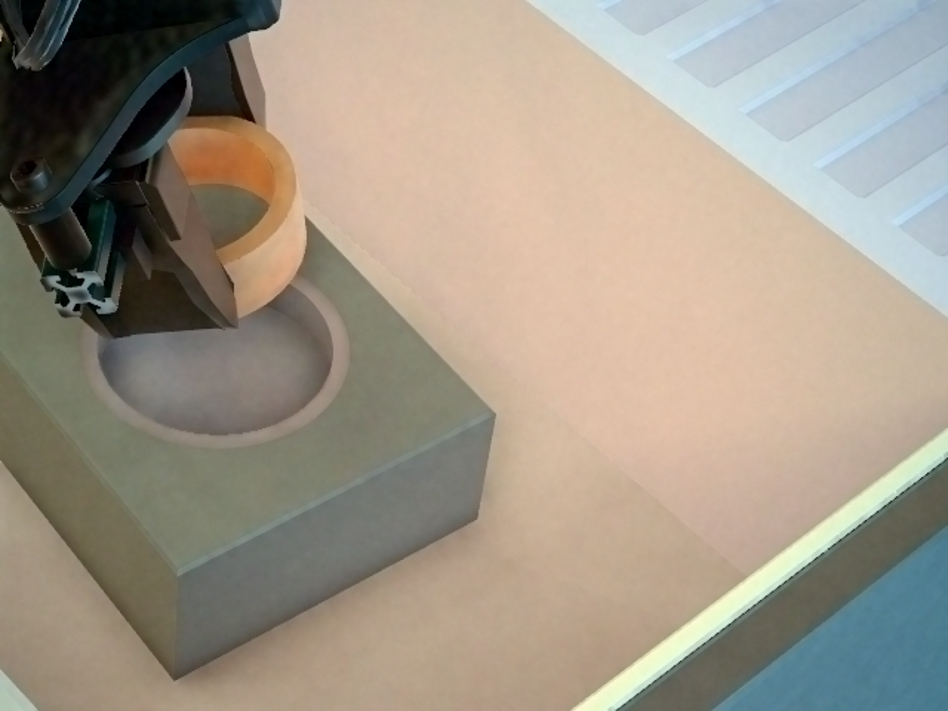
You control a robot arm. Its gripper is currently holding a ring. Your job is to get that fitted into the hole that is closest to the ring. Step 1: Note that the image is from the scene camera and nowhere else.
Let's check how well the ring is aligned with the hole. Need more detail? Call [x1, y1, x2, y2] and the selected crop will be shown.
[10, 100, 470, 560]
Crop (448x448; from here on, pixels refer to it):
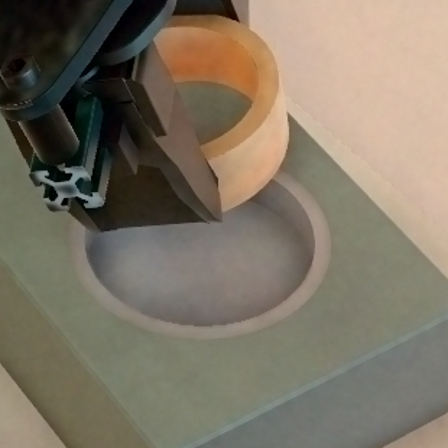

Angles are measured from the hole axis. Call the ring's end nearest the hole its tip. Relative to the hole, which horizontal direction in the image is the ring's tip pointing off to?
Right

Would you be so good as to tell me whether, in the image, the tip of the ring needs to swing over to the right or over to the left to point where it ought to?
It needs to swing 10° over to the left.

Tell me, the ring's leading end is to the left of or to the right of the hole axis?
left

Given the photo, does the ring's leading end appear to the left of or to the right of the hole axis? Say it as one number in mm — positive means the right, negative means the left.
-3.6

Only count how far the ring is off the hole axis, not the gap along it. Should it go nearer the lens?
Yes

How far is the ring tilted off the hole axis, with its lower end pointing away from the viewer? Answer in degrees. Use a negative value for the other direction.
4

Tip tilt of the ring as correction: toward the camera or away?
As correction, the tip should be tilted 4° toward the camera.
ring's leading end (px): (186, 141)
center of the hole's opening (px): (200, 239)
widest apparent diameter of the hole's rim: 230 px
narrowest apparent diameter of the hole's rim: 167 px
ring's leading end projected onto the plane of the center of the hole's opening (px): (184, 182)
